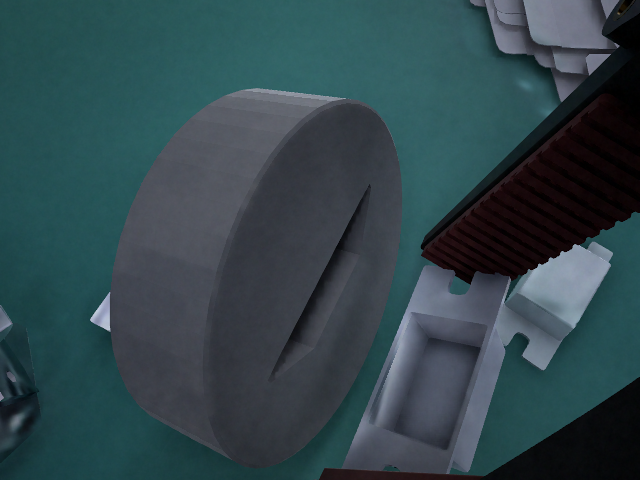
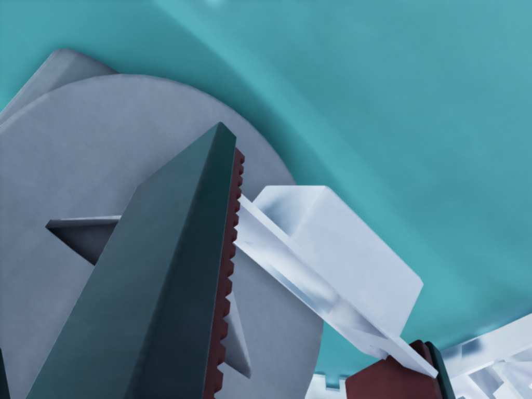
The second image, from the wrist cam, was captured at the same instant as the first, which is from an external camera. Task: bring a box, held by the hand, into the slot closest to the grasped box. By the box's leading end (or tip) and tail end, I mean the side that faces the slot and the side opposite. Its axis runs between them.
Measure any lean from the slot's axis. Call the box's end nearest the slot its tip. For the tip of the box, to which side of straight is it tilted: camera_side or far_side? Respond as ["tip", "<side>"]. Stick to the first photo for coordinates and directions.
["tip", "far_side"]
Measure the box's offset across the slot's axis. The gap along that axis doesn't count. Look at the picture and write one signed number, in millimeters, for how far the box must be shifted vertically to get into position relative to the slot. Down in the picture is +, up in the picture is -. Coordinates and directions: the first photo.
-16.6 mm
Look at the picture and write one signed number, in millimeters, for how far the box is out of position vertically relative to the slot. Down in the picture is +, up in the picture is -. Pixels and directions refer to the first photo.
+16.6 mm
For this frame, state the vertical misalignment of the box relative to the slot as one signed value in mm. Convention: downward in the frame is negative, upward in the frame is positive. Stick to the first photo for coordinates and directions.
-16.6 mm
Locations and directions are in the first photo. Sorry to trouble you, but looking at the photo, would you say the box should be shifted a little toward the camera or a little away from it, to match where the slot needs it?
toward
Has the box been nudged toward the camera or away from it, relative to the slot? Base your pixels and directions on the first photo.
Away from it
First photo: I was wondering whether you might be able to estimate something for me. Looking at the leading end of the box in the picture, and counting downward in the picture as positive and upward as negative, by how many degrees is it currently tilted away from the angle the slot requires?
+4.7°
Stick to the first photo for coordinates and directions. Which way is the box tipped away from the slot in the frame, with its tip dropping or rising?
dropping
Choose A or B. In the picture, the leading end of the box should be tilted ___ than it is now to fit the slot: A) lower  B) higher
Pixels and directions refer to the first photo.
B
